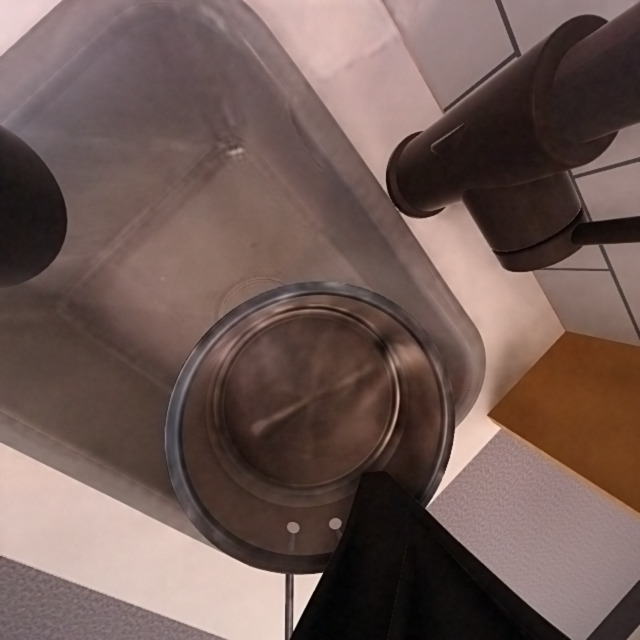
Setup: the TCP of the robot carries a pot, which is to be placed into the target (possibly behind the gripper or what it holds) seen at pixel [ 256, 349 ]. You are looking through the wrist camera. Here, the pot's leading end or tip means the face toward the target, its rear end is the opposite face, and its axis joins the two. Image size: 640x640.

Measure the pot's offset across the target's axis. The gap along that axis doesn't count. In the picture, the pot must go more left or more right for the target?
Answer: More left
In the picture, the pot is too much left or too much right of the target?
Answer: Too much right
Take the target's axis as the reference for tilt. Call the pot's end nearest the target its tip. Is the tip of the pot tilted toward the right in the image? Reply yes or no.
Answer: yes
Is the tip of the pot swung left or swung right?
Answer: It's swung right.
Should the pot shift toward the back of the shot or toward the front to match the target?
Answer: Toward the front
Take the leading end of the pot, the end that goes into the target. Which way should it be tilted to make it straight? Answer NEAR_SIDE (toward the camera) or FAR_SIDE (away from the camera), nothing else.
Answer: NEAR_SIDE
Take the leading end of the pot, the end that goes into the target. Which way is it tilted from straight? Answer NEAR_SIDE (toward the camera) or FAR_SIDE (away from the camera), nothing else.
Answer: FAR_SIDE
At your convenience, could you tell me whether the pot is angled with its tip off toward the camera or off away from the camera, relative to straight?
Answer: Away
